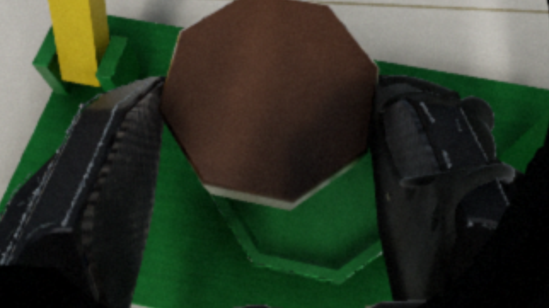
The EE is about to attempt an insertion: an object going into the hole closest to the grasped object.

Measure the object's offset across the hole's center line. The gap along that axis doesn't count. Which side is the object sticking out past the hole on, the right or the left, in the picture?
left
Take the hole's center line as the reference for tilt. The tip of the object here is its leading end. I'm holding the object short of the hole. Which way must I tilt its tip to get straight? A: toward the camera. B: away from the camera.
A
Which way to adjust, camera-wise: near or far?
Near.
